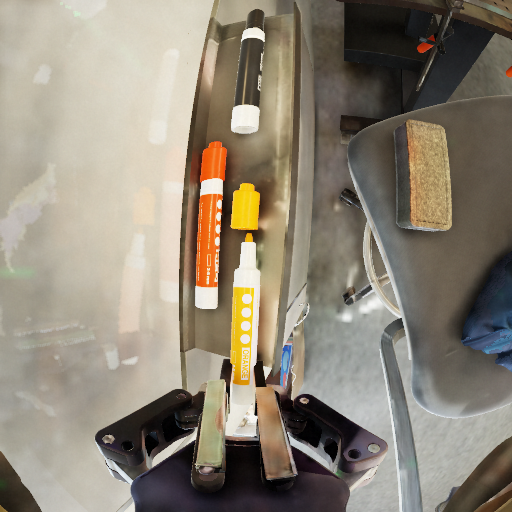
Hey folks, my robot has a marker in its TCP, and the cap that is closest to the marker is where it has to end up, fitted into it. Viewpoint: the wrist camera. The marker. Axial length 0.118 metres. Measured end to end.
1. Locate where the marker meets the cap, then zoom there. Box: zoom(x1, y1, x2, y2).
zoom(210, 200, 310, 300)
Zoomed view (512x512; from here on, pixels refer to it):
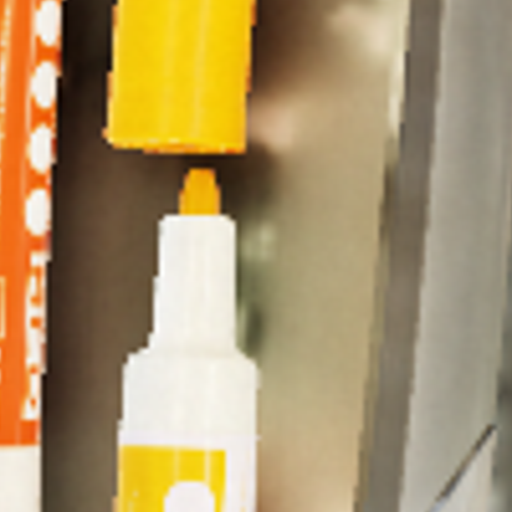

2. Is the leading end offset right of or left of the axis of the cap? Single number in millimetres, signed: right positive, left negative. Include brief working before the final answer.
Leading end at x=201, y=172, cap at x=174, y=147
Gap along the axis ≈ 3.0 mm
Pushed straight in, it lands at x=203, y=149
Its miss has a component of 28.4 px right
Scale that way ≈ 7.69 px/mm
Offset = 28.4 / 7.69 = 3.7 mm
Final answer: 3.7
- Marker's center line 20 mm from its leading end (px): x=194, y=325
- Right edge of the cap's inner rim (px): x=228, y=151
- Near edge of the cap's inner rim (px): x=174, y=143
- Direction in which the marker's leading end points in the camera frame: [0.04, -0.99, 0.12]
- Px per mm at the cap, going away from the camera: 0.5
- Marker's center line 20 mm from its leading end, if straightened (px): x=190, y=325
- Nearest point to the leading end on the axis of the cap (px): x=173, y=170
